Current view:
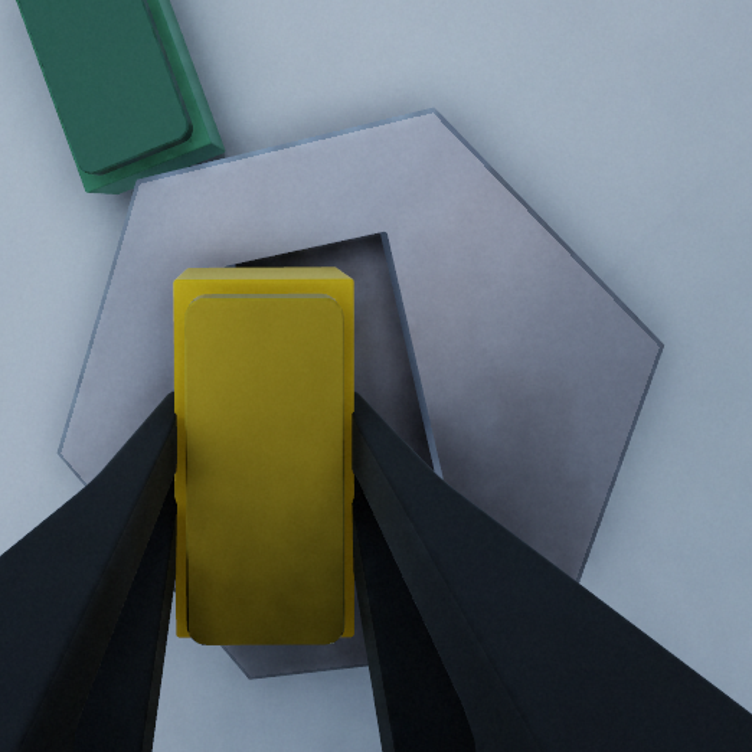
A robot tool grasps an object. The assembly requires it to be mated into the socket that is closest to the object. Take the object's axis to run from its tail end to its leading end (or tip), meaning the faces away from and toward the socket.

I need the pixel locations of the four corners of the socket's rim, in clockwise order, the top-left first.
[223, 266], [386, 231], [458, 547], [292, 571]

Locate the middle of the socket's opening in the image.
[338, 404]

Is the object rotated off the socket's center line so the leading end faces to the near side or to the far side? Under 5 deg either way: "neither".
neither

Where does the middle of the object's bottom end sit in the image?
[262, 417]

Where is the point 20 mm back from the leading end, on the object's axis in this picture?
[264, 462]

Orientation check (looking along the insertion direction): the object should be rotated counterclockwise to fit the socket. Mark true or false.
True

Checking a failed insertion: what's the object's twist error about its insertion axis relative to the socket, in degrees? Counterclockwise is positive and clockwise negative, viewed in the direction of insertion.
-13°

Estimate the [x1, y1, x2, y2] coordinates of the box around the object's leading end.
[186, 267, 337, 566]

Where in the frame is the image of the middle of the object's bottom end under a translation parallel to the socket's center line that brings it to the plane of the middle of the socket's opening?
[263, 413]

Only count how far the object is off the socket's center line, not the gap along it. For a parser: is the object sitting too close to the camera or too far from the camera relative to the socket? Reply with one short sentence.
It is too far from the camera.

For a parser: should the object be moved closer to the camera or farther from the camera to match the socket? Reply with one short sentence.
It should be moved closer to the camera.

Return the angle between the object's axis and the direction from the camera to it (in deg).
21 deg

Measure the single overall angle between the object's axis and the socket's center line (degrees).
7 deg
